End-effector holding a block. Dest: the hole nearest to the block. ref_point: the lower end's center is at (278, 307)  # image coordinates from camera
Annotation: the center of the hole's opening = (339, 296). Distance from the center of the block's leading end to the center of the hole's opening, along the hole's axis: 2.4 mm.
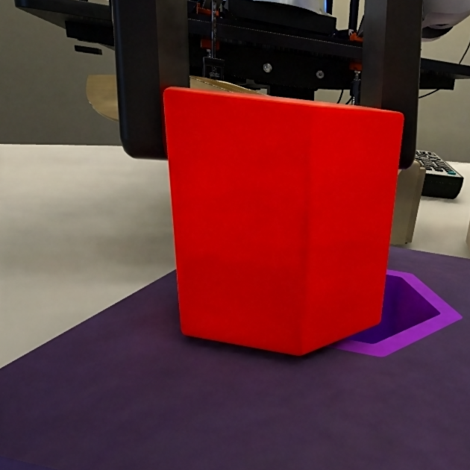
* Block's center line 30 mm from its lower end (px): (281, 156)
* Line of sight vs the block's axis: 61.5 degrees
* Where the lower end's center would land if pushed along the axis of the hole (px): (277, 317)

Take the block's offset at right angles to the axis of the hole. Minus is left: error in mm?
-13.0 mm

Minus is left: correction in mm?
13.0 mm

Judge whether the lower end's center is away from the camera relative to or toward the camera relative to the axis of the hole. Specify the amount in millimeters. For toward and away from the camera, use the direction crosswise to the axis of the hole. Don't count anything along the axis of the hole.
Toward, 11.4 mm

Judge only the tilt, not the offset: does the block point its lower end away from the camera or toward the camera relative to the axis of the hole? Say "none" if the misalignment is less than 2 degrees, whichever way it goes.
none
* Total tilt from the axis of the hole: 1.1 degrees
